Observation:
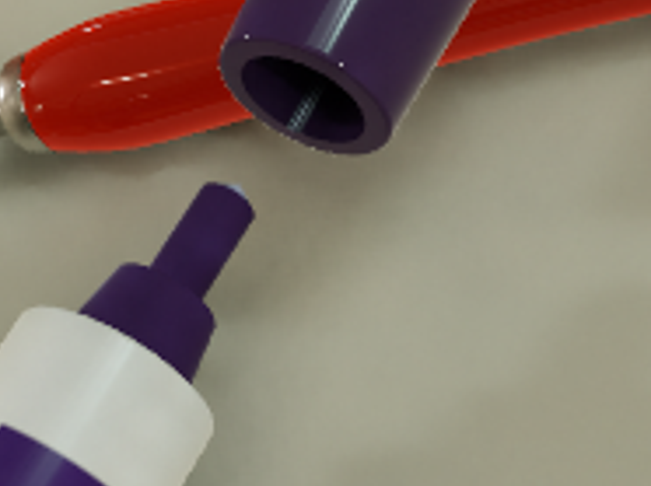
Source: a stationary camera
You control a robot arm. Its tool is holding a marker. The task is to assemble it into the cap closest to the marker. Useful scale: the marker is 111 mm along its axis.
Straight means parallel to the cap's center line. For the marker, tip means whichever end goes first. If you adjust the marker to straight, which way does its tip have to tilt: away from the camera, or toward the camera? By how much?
Toward the camera, 5 degrees
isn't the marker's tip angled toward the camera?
no
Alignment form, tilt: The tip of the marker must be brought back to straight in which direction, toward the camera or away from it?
The tip must be brought back 5° toward the camera.
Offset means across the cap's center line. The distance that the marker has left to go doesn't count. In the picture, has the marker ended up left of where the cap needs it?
Yes
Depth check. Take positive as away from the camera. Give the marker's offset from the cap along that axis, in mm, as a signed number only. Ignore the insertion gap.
+3.4
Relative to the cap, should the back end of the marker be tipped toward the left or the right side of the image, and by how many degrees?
Toward the right side, 4 degrees
